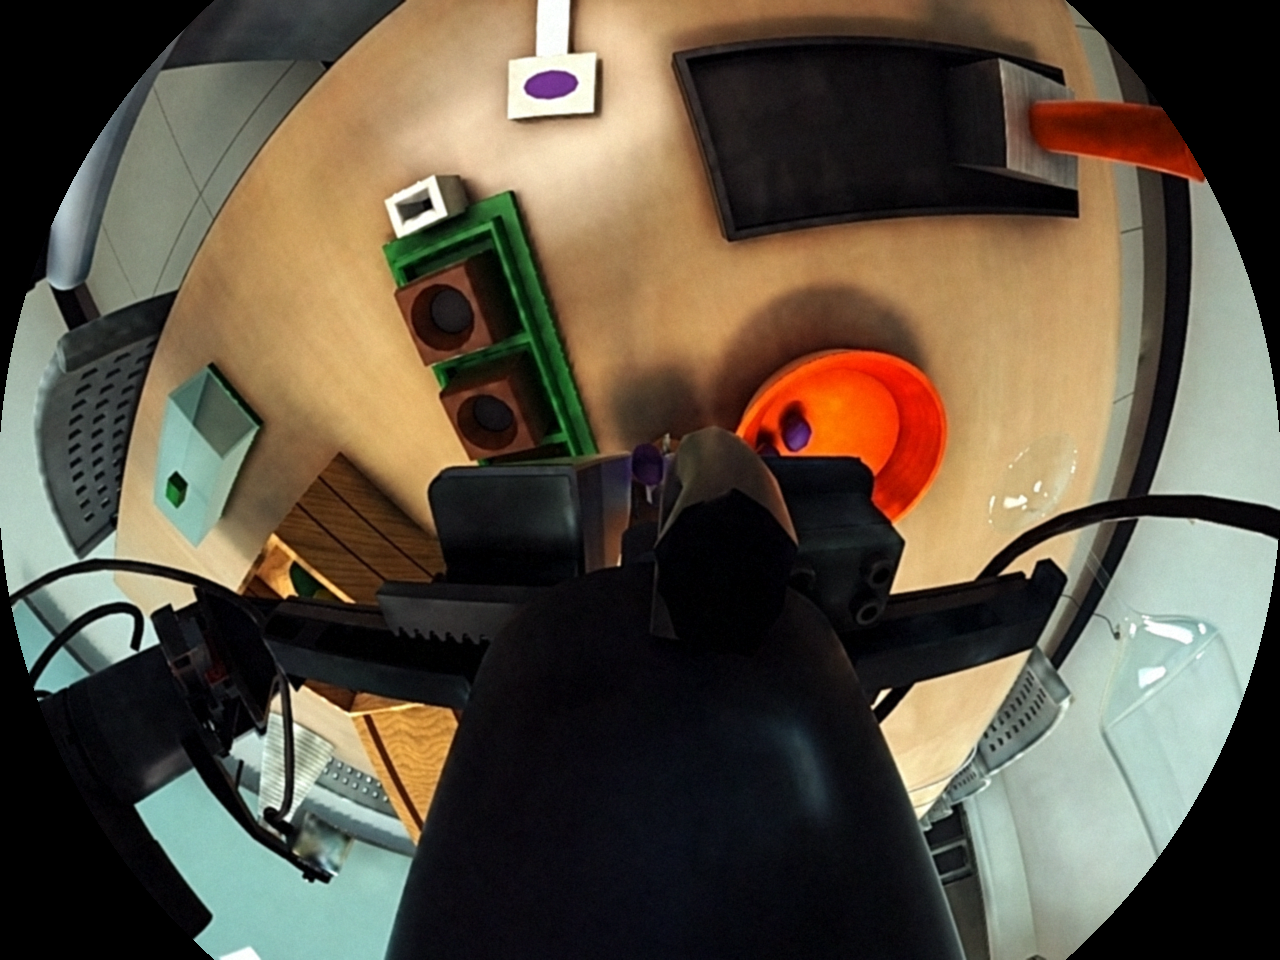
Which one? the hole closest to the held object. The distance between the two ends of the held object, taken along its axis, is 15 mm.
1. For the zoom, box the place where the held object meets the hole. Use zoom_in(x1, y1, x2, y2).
zoom_in(610, 410, 740, 540)
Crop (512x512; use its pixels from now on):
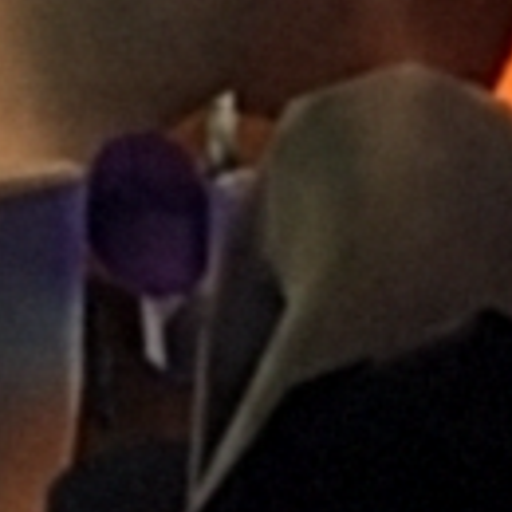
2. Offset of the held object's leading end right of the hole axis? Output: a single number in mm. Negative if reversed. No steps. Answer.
-3.6
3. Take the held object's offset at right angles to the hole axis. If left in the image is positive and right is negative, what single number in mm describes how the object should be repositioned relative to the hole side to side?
-3.6 mm
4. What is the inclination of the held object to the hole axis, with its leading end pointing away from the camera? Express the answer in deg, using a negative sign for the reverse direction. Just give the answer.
-16
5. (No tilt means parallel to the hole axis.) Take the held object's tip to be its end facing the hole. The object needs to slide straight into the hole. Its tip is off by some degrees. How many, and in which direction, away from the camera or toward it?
16 degrees, toward the camera.
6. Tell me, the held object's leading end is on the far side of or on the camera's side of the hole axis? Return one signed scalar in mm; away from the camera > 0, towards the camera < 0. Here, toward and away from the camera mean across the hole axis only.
3.3
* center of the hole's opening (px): [229, 304]
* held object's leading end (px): [173, 276]
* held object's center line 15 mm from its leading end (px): [127, 153]
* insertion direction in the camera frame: [0.24, 0.48, 0.85]
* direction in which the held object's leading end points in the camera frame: [0.28, 0.69, 0.67]
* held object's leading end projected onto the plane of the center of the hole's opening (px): [180, 290]
